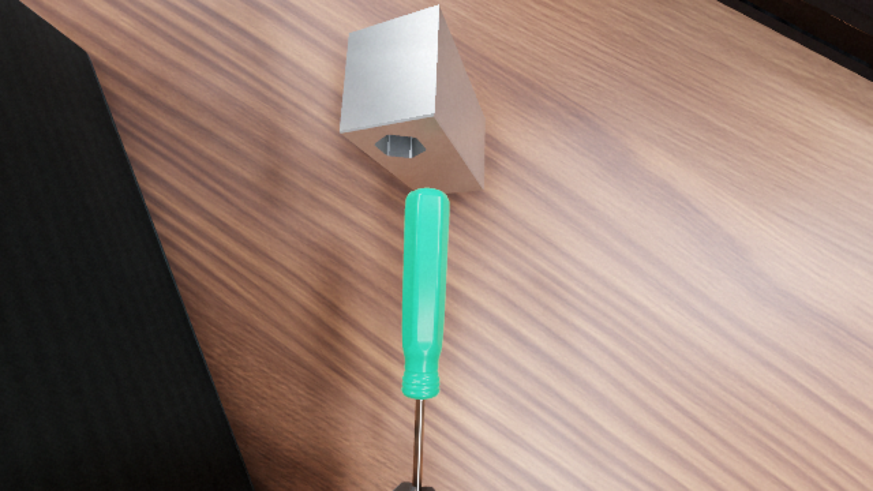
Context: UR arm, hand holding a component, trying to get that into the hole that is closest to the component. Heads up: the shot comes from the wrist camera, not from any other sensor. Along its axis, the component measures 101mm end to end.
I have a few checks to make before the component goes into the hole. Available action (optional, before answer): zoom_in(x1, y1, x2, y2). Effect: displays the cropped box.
zoom_in(230, 80, 560, 410)
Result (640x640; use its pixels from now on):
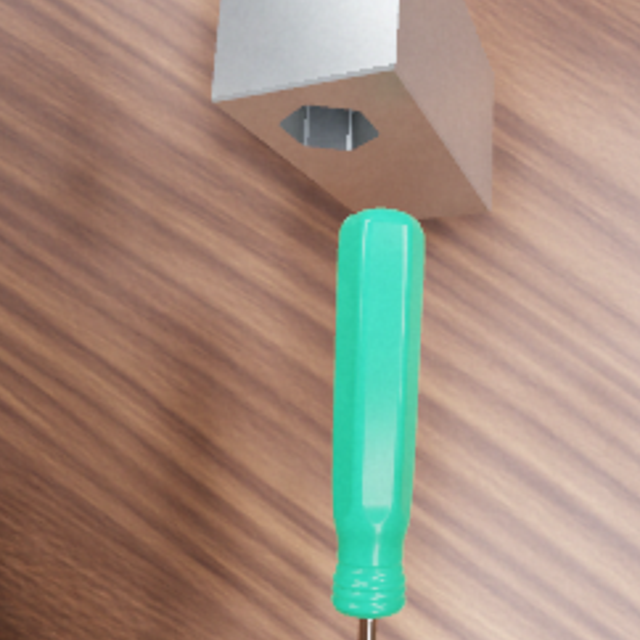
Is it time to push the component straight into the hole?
Not yet. Tilt the component's rear end 3° towards the camera, pivoting on its leading end. Move the component 8 mm left and 3 mm away from the camera. Then guide it straight in.
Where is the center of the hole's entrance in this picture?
(329, 129)
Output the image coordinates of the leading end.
(383, 213)
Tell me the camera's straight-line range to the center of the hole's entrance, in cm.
9.4 cm
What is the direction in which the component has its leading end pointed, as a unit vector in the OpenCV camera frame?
[0.03, -0.99, 0.13]
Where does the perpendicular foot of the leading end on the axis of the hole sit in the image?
(324, 215)
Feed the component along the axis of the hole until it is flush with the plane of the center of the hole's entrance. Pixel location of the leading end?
(386, 124)
